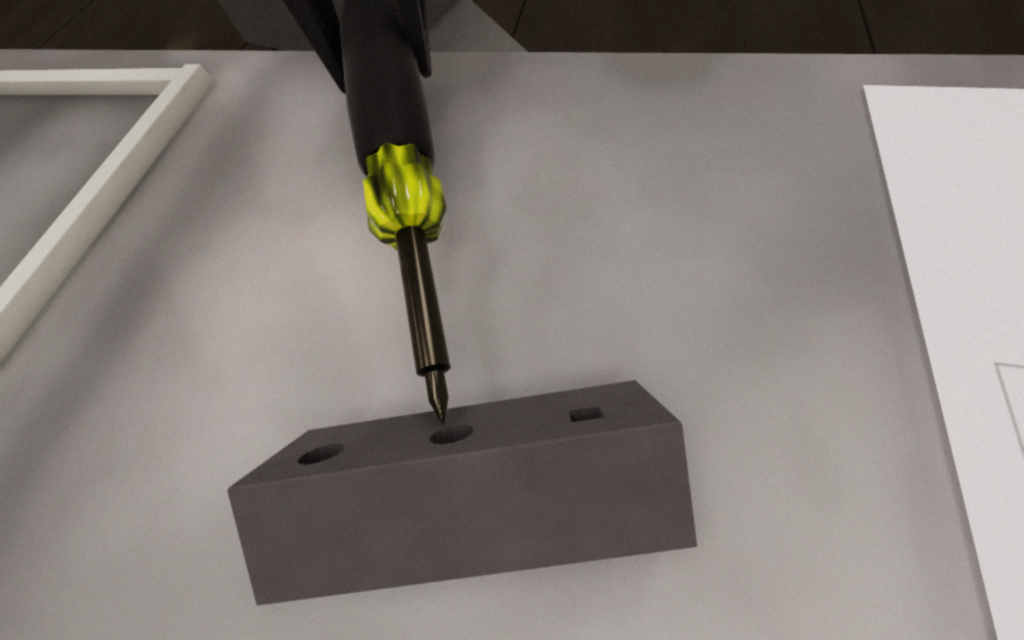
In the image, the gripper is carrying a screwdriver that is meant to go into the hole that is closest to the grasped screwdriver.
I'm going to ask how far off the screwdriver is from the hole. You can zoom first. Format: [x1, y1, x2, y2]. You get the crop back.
[330, 310, 510, 490]
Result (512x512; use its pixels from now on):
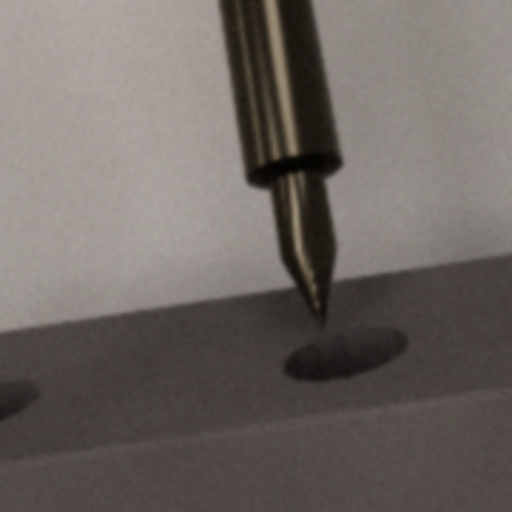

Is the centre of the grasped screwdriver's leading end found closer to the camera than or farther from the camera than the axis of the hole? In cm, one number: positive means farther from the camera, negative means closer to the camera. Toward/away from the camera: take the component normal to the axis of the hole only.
0.52

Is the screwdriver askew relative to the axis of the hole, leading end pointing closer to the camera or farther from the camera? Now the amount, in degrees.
30 degrees closer

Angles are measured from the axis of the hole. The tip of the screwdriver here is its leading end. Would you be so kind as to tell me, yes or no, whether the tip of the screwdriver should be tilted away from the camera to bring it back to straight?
Yes

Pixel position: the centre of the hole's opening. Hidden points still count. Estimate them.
(346, 353)

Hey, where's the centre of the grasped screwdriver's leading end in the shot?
(323, 331)

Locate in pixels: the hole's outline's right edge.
(409, 337)

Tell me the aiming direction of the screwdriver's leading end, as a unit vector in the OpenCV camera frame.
[0.24, 0.88, -0.40]

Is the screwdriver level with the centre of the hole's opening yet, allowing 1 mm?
Yes

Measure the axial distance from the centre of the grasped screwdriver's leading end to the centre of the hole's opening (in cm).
0.05

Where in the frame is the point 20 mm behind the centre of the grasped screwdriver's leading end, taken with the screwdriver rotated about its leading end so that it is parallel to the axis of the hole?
(280, 109)

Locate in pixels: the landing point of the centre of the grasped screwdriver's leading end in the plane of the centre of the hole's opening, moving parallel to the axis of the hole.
(324, 336)
